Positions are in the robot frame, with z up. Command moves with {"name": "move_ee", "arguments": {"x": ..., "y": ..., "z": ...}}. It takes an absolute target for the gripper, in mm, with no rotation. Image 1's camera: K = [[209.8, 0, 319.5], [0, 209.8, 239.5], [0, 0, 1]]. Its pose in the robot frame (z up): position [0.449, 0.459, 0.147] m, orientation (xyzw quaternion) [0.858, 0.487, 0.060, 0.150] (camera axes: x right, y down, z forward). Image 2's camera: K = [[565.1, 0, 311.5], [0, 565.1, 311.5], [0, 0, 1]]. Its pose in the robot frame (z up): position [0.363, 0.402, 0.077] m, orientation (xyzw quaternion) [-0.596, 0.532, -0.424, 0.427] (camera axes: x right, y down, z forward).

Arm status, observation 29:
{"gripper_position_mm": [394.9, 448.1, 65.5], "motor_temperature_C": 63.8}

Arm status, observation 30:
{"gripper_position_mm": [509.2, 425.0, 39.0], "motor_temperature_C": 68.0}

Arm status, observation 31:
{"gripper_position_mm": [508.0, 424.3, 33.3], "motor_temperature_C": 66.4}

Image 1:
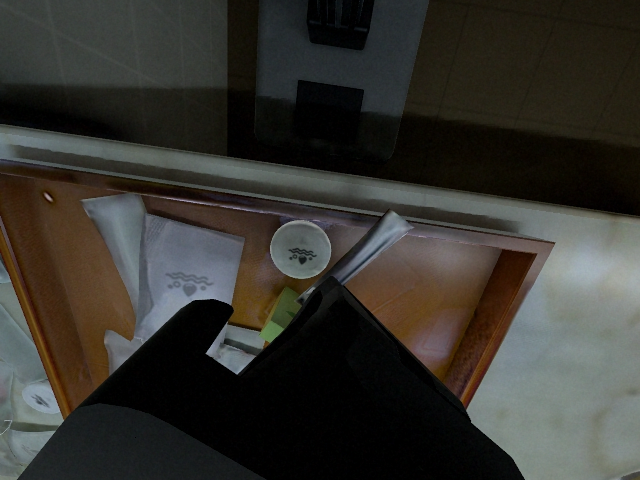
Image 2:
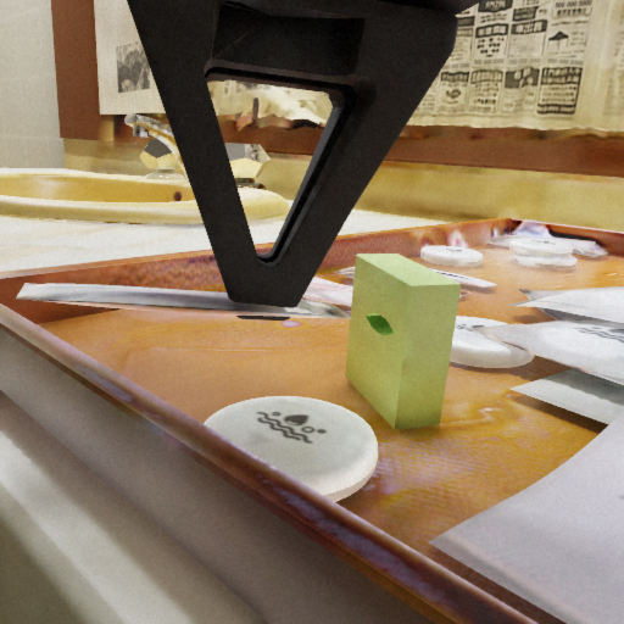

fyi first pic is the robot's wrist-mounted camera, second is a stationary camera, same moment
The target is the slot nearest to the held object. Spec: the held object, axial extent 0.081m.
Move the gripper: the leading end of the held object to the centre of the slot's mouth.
{"name": "move_ee", "arguments": {"x": 514.4, "y": 413.8, "z": 28.3}}
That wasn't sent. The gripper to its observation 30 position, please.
{"name": "move_ee", "arguments": {"x": 509.2, "y": 425.0, "z": 39.0}}
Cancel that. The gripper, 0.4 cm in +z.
{"name": "move_ee", "arguments": {"x": 508.0, "y": 424.3, "z": 37.3}}
